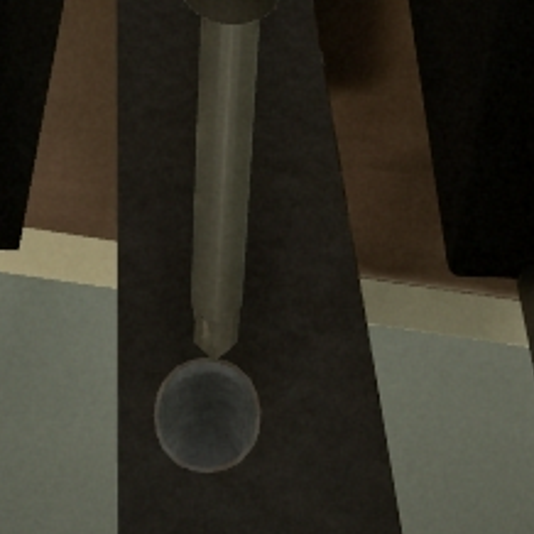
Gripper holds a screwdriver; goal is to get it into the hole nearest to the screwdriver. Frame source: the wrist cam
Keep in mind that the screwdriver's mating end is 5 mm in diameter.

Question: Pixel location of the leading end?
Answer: (214, 355)
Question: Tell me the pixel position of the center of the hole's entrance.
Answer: (207, 413)
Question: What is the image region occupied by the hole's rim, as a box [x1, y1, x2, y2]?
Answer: [158, 361, 256, 467]
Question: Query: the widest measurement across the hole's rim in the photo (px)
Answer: 106 px
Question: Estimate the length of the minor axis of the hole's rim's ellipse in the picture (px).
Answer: 98 px
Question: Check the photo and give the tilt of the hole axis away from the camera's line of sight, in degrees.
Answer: 24 deg
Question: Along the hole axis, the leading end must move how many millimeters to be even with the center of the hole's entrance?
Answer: 12.3 mm
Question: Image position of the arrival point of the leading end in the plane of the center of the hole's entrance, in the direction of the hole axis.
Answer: (211, 414)
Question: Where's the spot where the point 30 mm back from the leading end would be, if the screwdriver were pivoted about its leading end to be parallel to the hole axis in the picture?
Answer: (222, 178)
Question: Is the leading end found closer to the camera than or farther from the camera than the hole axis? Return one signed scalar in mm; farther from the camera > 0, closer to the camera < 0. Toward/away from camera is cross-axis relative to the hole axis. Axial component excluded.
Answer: -0.1
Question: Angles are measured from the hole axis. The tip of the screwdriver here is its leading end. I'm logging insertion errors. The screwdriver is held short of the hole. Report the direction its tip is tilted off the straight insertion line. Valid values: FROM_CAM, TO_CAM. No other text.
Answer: TO_CAM
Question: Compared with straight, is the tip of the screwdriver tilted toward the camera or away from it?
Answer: The tip is tilted 9° toward the camera.
